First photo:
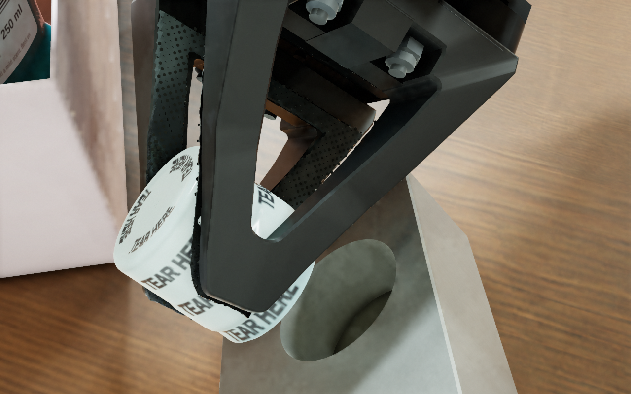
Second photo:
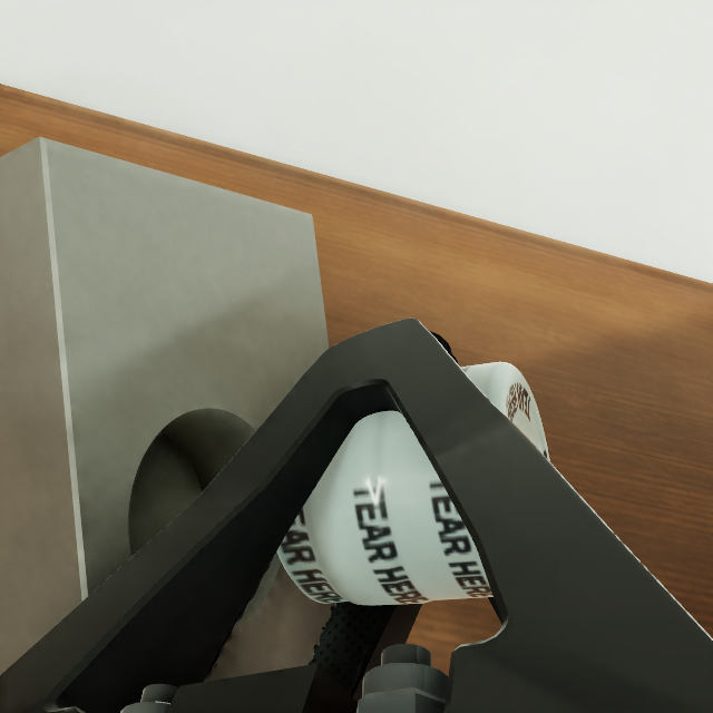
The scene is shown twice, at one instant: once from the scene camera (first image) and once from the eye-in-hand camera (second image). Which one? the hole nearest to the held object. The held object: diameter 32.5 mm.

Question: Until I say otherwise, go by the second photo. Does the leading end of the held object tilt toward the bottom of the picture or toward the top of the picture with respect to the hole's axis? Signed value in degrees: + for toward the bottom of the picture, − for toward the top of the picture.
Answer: 1

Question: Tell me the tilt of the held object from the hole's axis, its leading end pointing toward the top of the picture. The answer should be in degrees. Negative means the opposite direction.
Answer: -1

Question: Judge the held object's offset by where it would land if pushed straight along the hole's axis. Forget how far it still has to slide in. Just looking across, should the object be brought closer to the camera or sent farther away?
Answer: closer

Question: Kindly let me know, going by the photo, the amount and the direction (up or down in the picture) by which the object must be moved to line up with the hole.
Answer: Down, 2.5 mm

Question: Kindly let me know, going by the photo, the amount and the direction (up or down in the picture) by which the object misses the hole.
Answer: Up, 2.5 mm

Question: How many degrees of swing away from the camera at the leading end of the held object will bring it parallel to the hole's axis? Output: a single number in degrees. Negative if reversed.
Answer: 8
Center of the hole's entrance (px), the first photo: (336, 297)
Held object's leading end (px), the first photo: (272, 282)
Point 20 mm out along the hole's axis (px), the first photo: (280, 246)
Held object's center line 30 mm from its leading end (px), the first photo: (165, 210)
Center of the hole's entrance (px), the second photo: (216, 517)
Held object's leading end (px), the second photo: (318, 494)
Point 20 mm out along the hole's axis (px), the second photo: (321, 511)
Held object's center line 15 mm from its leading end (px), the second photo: (409, 485)
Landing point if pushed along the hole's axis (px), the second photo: (247, 499)
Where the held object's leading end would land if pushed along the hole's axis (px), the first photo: (312, 317)

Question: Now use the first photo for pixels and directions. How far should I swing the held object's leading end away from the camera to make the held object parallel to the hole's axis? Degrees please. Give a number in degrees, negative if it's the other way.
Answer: 3

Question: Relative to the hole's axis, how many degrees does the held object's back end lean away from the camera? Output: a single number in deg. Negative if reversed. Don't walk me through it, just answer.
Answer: 3
